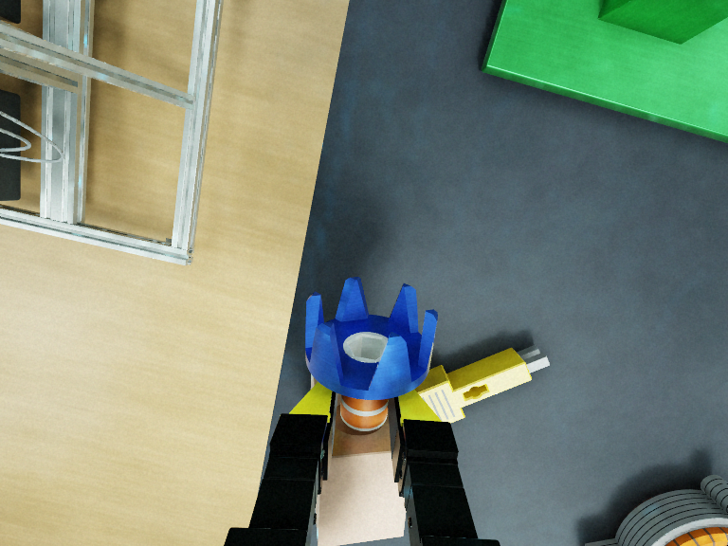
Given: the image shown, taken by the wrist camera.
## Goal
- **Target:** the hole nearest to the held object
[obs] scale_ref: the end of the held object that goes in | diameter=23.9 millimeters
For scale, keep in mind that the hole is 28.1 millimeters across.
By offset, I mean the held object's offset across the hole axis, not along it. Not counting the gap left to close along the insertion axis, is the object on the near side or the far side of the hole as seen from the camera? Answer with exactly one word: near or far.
near
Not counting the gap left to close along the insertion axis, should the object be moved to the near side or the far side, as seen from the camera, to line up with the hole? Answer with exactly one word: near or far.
far
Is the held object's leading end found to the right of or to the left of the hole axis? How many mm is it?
Right, 3 mm
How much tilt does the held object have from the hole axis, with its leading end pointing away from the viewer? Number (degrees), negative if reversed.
10
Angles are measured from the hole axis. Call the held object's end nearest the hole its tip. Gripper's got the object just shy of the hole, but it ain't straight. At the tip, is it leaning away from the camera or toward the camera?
Away
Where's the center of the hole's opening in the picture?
(357, 417)
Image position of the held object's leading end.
(363, 412)
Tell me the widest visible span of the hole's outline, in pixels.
54 px
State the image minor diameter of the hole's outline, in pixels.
34 px
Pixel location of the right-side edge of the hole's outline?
(384, 418)
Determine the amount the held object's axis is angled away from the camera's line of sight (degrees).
44°
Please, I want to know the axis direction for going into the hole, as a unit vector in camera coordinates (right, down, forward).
[-0.06, 0.97, 0.24]
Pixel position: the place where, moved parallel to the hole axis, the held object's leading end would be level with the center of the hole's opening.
(363, 419)
